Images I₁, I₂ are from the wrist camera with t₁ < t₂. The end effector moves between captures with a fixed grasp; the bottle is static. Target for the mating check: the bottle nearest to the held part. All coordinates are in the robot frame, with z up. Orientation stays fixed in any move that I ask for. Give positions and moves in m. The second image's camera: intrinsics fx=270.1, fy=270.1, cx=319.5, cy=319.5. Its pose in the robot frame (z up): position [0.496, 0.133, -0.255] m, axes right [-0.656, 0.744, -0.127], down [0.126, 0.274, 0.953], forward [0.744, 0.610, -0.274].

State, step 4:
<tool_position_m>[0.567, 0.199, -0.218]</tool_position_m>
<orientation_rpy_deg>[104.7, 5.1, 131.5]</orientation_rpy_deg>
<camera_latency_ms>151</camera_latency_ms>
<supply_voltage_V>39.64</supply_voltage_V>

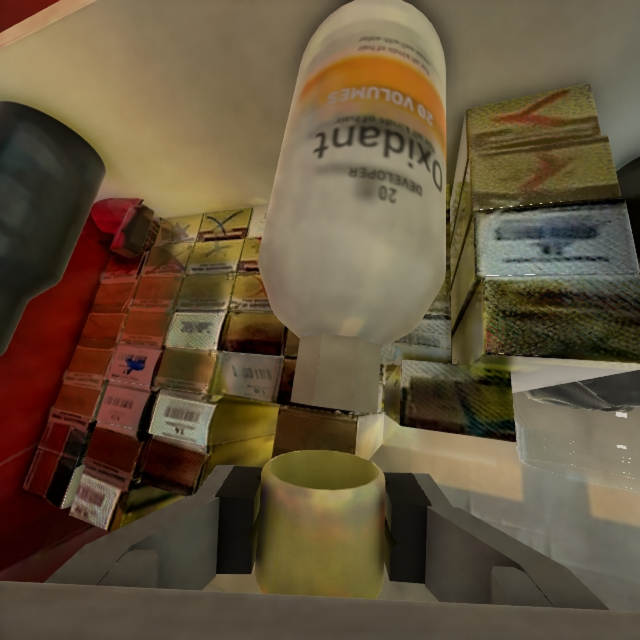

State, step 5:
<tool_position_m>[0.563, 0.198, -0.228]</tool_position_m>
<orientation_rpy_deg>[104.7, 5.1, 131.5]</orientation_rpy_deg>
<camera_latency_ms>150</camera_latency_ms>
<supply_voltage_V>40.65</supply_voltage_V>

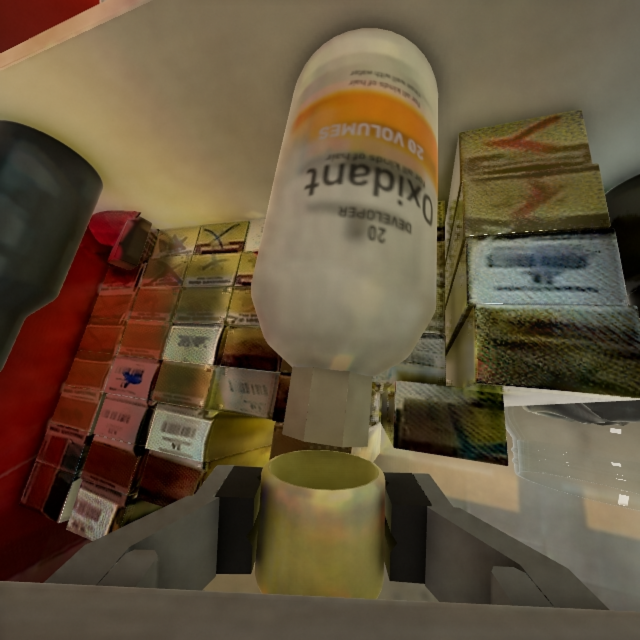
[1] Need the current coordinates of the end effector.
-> [0.563, 0.198, -0.228]
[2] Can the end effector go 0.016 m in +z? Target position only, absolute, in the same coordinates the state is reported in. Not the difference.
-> [0.563, 0.198, -0.212]
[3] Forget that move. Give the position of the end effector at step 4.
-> [0.567, 0.199, -0.218]
